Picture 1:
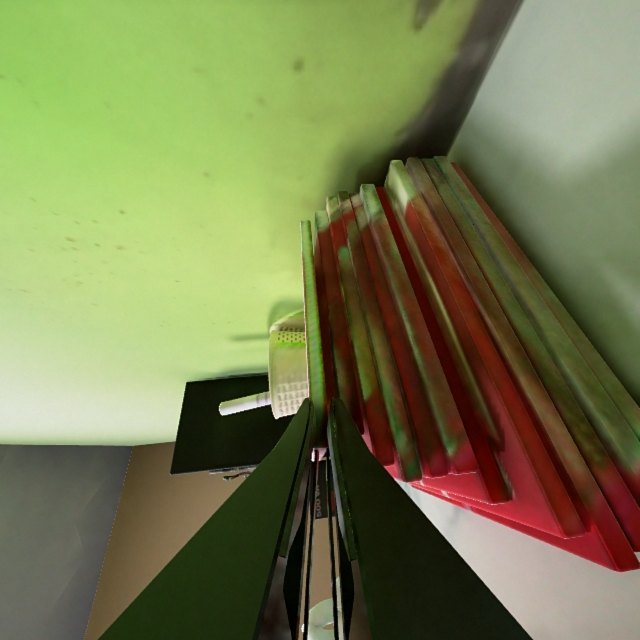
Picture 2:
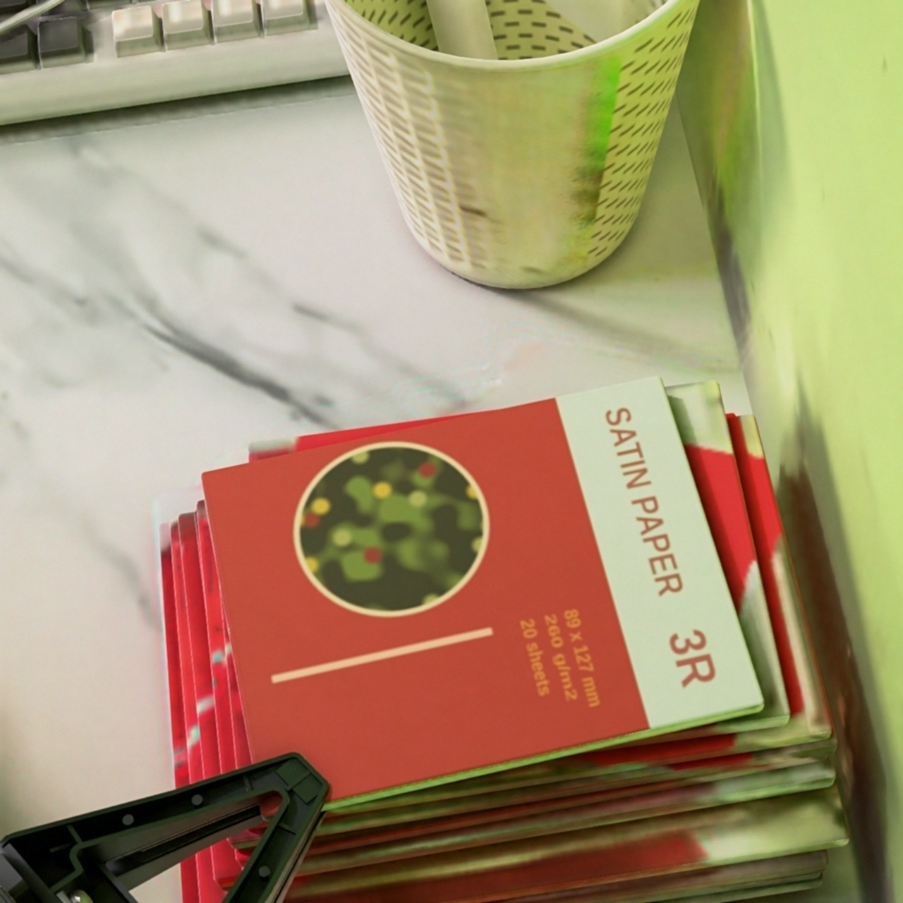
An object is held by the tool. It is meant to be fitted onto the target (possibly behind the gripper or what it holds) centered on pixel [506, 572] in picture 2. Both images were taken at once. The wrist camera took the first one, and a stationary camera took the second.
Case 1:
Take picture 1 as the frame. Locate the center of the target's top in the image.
[321, 334]
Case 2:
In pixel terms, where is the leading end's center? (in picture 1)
[315, 344]
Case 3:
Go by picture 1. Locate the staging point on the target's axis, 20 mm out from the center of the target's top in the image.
[294, 336]
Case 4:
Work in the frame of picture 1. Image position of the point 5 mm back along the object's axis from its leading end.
[308, 344]
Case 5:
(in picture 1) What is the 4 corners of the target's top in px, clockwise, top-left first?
[314, 209], [344, 437], [327, 440], [312, 296]
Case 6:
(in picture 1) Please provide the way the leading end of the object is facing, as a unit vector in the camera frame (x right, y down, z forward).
[1.00, -0.05, 0.07]
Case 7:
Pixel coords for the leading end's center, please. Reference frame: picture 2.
[473, 593]
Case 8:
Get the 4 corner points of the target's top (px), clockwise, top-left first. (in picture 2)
[245, 440], [718, 376], [793, 716], [274, 787]
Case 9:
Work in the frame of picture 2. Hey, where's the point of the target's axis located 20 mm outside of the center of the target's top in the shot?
[504, 543]
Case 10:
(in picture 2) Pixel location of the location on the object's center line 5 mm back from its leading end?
[472, 586]
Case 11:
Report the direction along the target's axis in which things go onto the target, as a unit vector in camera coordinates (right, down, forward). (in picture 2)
[0.05, 0.45, 0.89]
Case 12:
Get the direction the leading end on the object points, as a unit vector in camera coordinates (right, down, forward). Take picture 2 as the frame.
[0.03, 0.46, 0.89]
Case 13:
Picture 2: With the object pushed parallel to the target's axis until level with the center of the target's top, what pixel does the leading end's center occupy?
[473, 600]
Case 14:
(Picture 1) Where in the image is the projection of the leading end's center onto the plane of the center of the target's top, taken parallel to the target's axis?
[323, 343]
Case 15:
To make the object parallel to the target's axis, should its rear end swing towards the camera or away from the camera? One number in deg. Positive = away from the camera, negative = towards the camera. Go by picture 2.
0
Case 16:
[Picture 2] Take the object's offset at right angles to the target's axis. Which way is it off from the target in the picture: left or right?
Left
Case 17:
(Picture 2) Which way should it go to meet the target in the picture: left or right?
Right
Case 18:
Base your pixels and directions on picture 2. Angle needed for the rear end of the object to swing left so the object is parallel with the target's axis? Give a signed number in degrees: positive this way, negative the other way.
1
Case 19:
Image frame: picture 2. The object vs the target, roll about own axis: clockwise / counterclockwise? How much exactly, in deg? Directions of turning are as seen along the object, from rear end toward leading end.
6° counterclockwise
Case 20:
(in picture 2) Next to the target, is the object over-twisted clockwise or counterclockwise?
counterclockwise
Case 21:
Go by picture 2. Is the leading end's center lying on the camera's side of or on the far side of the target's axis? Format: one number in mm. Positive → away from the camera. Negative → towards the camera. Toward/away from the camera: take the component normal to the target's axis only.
-8
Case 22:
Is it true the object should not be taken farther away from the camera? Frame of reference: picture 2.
No
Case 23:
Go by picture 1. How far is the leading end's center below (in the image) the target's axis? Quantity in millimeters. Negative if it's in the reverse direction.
7
